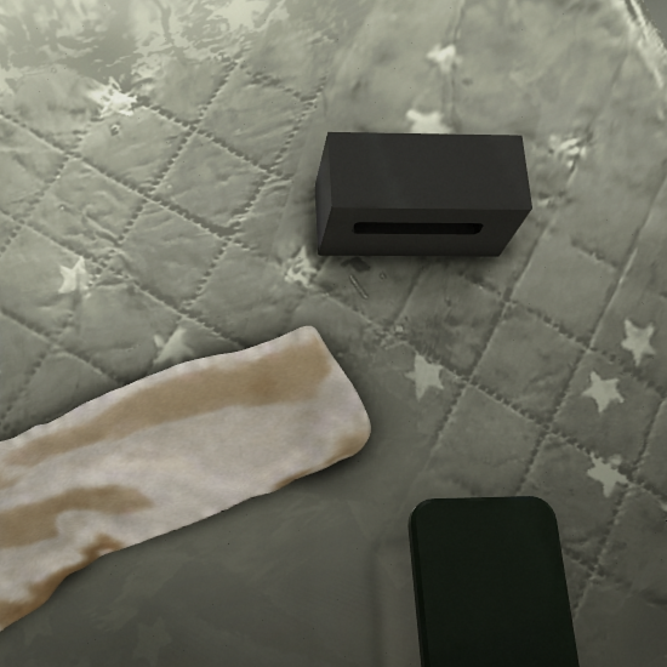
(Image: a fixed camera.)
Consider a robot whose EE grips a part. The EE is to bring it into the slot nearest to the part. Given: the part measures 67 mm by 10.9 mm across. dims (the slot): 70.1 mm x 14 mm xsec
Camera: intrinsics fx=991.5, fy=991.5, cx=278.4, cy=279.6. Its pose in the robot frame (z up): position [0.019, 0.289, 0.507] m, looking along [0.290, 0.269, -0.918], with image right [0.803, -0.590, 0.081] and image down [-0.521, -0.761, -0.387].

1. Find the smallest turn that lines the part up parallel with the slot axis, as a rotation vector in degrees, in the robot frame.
[1, -1, -1]
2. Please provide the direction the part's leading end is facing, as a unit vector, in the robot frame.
[0.56, 0.83, -0.02]
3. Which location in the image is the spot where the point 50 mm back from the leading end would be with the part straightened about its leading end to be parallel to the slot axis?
(491, 614)
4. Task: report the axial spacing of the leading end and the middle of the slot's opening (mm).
148.1 mm
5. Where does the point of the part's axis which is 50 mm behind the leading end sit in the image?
(493, 613)
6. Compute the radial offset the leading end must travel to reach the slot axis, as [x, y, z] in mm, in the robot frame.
[-9.3, 6.4, -23.6]
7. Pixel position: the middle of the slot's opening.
(417, 228)
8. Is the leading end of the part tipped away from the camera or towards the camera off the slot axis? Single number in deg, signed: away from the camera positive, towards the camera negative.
1.2
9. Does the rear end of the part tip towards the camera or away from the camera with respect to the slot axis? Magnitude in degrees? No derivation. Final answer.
Towards, 1.2 deg
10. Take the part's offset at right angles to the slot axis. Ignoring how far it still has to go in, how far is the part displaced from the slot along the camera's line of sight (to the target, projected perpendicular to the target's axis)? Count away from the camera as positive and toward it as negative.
-19.9 mm
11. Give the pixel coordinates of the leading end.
(479, 498)
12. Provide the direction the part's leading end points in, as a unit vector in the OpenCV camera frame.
[-0.04, -0.91, 0.41]
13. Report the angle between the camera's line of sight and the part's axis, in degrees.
79.0 deg
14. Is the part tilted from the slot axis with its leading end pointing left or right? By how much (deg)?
Left, 1.0 deg
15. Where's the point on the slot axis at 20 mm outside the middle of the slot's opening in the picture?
(420, 262)
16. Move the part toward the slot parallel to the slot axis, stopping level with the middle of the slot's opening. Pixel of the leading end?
(448, 208)
